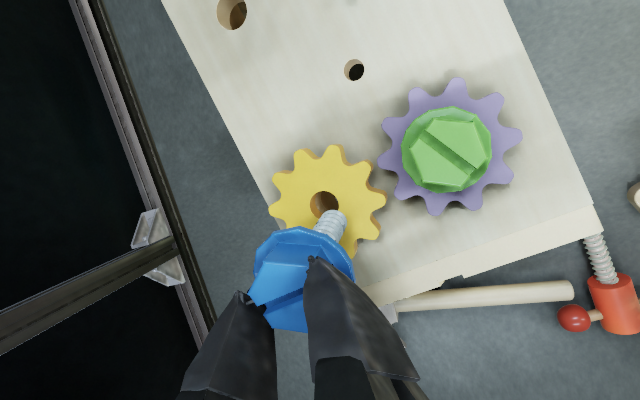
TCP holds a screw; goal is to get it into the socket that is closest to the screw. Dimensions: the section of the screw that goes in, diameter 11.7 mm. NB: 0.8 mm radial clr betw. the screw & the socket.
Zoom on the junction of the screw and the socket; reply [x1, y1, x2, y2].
[270, 160, 380, 270]
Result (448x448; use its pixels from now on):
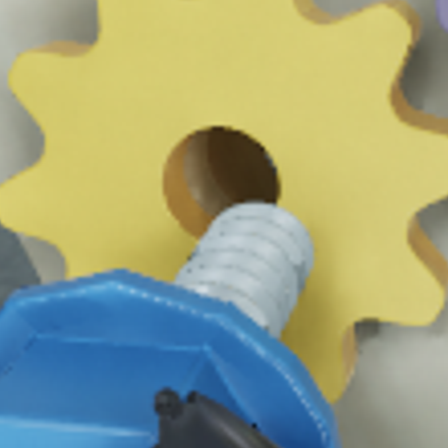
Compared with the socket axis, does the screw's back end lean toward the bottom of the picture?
yes
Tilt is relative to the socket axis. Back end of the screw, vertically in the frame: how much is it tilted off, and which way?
8°, down
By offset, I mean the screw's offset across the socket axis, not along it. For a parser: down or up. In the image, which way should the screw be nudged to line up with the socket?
up
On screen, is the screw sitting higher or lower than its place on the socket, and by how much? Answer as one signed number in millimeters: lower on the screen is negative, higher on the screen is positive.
-5.6 mm
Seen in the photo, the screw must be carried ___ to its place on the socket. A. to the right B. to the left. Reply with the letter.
B
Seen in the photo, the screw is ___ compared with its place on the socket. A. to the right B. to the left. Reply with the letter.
A
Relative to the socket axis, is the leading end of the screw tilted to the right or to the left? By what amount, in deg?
0 deg
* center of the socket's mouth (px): (220, 186)
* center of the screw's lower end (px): (268, 247)
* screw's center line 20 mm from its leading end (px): (221, 330)
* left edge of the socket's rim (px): (161, 182)
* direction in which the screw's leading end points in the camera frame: [0.26, -0.34, 0.90]
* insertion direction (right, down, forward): [0.26, -0.21, 0.94]
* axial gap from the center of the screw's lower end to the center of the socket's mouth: 3.1 mm
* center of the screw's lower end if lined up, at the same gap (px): (212, 193)
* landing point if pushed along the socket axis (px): (274, 239)
